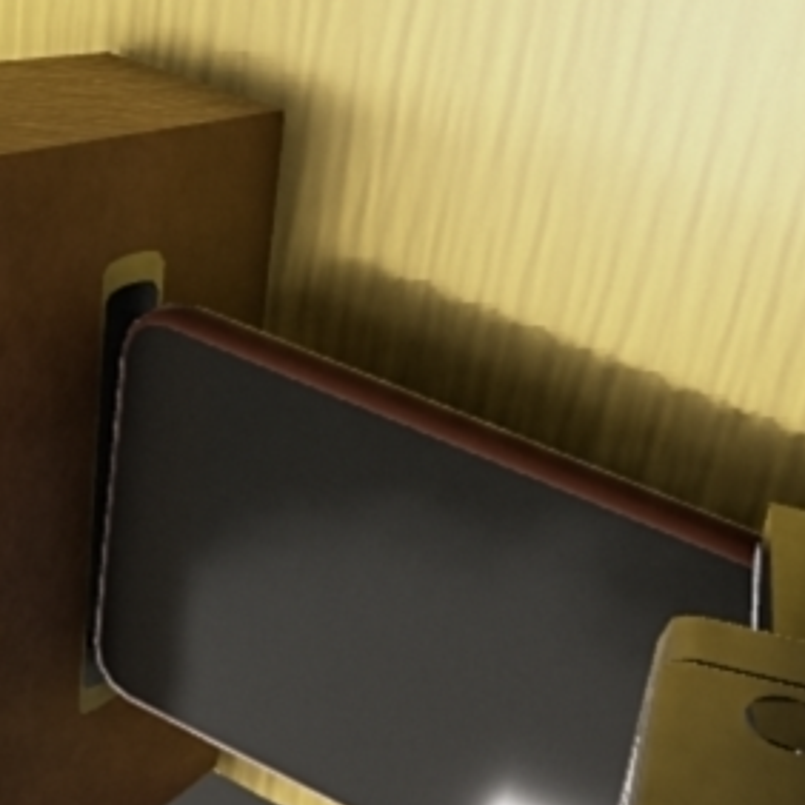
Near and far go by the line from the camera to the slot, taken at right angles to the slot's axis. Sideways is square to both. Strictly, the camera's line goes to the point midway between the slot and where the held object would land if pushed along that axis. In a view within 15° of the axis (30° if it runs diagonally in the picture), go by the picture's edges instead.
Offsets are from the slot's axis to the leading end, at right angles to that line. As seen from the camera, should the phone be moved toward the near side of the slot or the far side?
far

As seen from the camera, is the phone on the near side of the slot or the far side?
near

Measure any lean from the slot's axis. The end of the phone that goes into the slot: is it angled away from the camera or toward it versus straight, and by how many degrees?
Toward the camera, 2°
